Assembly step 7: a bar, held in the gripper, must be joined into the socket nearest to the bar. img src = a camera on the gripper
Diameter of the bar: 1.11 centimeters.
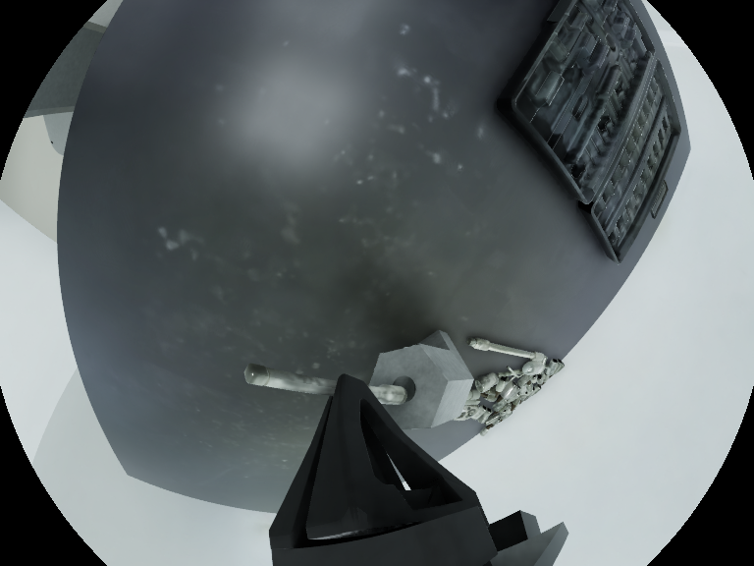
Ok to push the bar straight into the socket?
No. Tilt the bar's back end 5° down in the image and 3° toward the camera, pivoting on its leading end. Move the bar 3.8 mm up in the image. Then guide it straight in.
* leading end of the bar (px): [400, 395]
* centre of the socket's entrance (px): [403, 389]
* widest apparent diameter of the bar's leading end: 18 px
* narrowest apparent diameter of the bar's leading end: 15 px
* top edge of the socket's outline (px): [402, 375]
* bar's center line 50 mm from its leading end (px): [340, 389]
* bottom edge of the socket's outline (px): [404, 402]
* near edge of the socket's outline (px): [415, 387]
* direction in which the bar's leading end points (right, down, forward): [0.63, 0.37, 0.69]
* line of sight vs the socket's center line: 30°
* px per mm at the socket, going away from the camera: 1.4
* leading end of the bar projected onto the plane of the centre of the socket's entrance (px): [404, 395]
